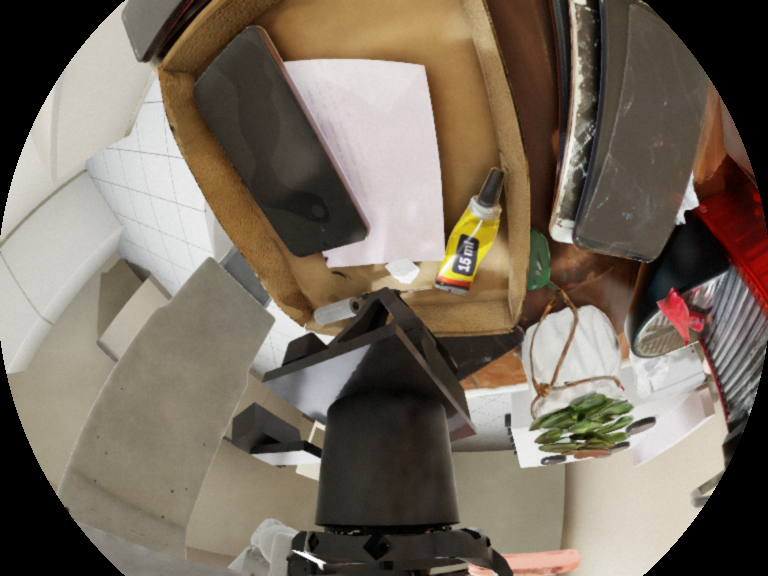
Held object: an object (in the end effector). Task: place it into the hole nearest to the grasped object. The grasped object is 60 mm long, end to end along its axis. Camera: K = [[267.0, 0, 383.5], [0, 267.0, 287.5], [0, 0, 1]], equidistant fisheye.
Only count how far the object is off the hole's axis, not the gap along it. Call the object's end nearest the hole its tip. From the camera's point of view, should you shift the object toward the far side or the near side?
The near side
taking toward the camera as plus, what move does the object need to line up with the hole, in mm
+8 mm
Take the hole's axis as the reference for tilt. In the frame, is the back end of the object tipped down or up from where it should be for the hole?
down
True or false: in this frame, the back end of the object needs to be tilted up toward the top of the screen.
True
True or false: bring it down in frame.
True
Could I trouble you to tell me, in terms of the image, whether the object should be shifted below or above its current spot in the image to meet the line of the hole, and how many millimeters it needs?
Below, 5 mm
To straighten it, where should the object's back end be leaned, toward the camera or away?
It should be leaned away from the camera.
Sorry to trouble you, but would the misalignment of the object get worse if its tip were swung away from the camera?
Yes
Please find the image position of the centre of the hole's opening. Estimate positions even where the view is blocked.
(355, 305)
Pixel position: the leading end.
(364, 296)
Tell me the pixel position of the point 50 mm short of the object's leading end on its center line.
(418, 289)
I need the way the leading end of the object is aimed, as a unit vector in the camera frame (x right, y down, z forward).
[-0.79, 0.12, 0.60]
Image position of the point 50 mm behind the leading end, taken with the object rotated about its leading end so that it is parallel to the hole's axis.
(419, 278)
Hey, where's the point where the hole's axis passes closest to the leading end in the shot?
(360, 304)
